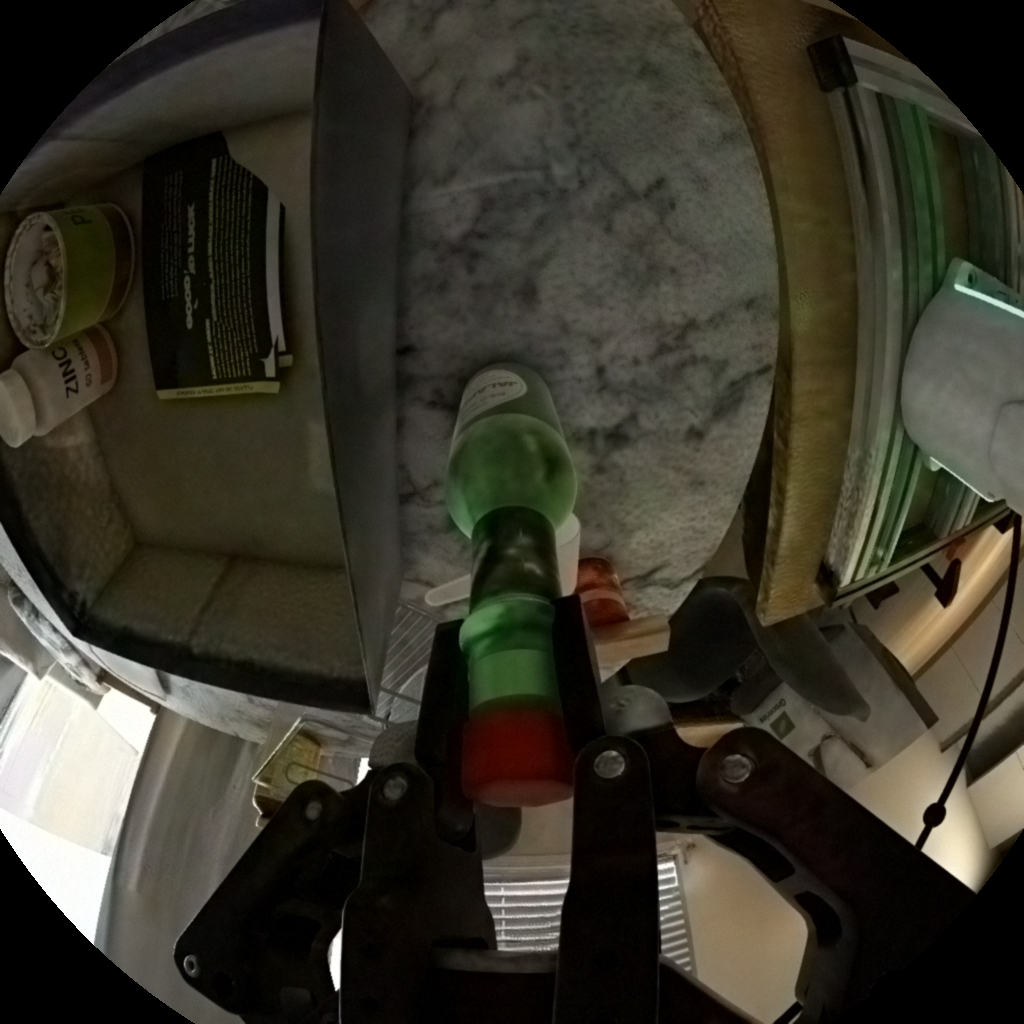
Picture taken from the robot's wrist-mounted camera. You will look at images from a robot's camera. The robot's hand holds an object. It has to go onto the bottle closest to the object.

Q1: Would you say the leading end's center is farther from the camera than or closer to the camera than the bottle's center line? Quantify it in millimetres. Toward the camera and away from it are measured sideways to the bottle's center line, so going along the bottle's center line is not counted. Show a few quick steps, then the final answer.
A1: Leading end at (519, 735), bottle at (521, 718)
Gap along the axis ≈ 3.2 mm
Pushed straight on, it lands at (519, 721)
Its miss has a component of 3.1 px farther from the camera
Scale that way ≈ 1.96 px/mm
Offset = 3.1 / 1.96 = 1.6 mm
Final answer: Farther, 1.6 mm
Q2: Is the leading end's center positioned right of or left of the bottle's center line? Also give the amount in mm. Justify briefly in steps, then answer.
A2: Leading end at (519, 735), bottle at (521, 718)
Gap along the axis ≈ 3.2 mm
Pushed straight on, it lands at (519, 721)
Its miss has a component of 2.3 px left
Scale that way ≈ 4.76 px/mm
Offset = 2.3 / 4.76 = 0.5 mm
Final answer: Left, 0.5 mm
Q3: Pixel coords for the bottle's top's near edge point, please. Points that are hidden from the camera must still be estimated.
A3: (520, 693)
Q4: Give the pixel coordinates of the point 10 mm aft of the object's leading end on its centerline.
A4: (521, 778)
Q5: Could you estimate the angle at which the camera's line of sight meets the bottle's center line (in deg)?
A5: 64°
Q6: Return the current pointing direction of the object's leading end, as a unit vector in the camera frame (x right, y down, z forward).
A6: [-0.02, -0.57, 0.82]
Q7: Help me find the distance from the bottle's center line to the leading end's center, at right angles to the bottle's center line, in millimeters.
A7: 1.7 mm
